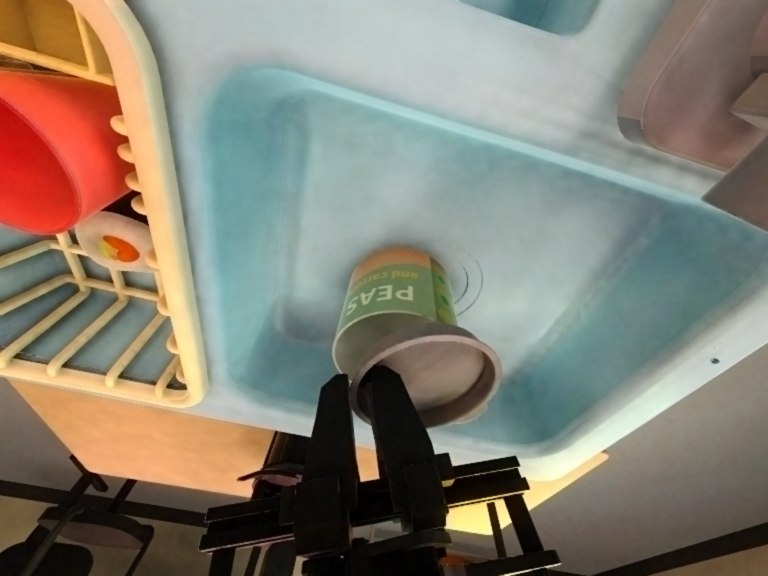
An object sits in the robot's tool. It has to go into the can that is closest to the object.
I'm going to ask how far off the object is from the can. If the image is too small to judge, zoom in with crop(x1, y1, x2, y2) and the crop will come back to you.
crop(200, 210, 540, 550)
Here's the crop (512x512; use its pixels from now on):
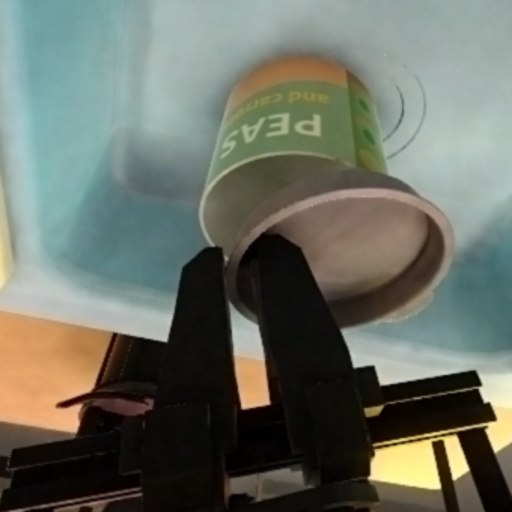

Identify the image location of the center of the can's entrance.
[296, 225]

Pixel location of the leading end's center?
[332, 243]

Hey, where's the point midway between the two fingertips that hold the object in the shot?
[238, 269]

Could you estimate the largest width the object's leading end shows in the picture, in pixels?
197 px

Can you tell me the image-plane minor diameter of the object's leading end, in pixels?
124 px

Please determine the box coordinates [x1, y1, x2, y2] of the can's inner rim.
[203, 154, 391, 280]

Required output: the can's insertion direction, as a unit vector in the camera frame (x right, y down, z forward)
[0.07, -0.60, 0.80]

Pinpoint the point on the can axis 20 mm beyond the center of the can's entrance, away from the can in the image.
[293, 280]

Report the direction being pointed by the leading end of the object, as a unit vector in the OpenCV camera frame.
[-0.13, -0.58, 0.80]

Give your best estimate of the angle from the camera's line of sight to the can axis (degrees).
50 degrees

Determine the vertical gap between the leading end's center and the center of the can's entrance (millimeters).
8 mm

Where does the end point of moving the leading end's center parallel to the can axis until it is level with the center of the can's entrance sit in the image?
[332, 223]

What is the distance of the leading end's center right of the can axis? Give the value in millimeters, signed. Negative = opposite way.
11

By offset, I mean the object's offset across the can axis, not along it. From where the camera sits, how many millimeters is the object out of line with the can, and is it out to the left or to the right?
11 mm, to the right

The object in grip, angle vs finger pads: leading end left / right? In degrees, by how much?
right, 1 degree

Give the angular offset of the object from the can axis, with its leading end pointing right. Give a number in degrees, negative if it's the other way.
-11

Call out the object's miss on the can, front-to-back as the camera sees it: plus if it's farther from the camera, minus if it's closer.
-1 mm

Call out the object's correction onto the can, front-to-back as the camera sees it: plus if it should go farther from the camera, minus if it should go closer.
+1 mm

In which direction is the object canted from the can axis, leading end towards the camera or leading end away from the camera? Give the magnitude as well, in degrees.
0 degrees
